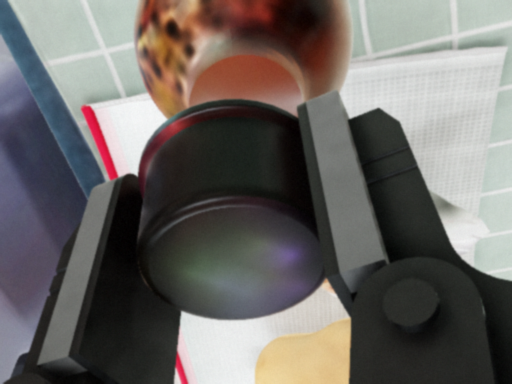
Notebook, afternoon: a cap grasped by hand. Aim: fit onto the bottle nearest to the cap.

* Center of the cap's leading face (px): (233, 177)
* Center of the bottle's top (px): (245, 109)
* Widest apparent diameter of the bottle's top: 115 px
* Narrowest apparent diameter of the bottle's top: 103 px
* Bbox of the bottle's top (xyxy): [188, 54, 302, 158]
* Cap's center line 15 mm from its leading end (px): (236, 239)
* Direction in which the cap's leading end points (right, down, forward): [-0.05, -0.68, 0.73]
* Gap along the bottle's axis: 30.3 mm
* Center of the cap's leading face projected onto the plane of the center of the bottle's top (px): (234, 102)
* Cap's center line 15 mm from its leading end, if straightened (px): (233, 230)
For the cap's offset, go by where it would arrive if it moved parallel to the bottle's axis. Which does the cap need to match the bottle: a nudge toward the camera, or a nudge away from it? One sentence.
It needs a nudge away from the camera.
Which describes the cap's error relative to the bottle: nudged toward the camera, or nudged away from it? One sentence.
It's nudged toward the camera.
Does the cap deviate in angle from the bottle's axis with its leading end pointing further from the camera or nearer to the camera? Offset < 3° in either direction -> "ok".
Nearer
